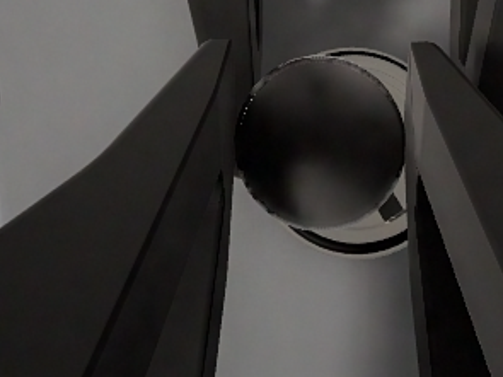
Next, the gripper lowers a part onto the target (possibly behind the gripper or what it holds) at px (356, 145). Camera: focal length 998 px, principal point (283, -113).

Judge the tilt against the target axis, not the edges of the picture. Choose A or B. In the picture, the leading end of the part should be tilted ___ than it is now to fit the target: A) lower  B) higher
A
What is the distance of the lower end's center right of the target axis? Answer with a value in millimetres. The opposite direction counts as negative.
-6
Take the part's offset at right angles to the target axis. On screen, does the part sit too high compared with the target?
No
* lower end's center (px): (319, 139)
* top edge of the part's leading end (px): (318, 54)
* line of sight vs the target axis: 6°
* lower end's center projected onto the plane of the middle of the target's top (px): (316, 153)
